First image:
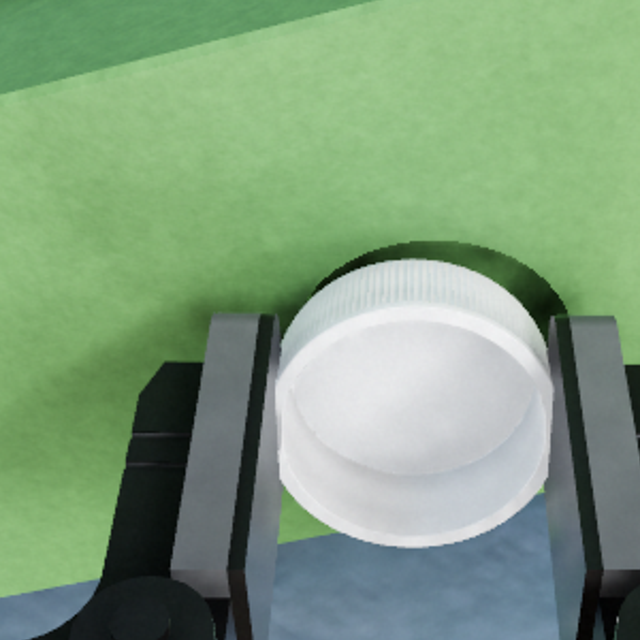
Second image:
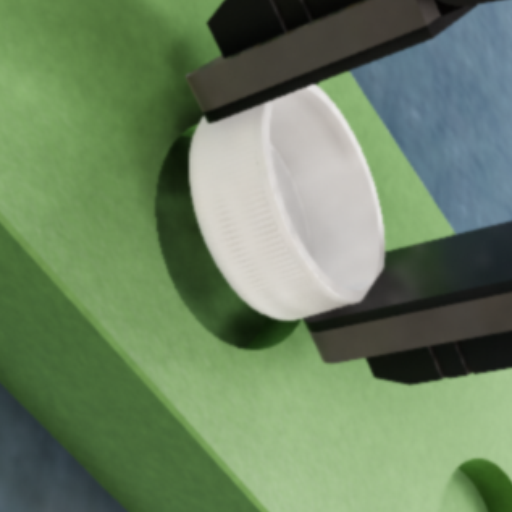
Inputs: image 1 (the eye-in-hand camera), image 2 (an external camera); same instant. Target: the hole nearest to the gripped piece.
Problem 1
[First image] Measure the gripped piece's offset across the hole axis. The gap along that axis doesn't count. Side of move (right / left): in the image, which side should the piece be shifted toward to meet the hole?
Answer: Right

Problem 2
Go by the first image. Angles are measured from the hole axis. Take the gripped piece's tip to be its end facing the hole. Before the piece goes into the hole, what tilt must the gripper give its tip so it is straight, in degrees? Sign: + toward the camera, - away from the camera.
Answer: +11°
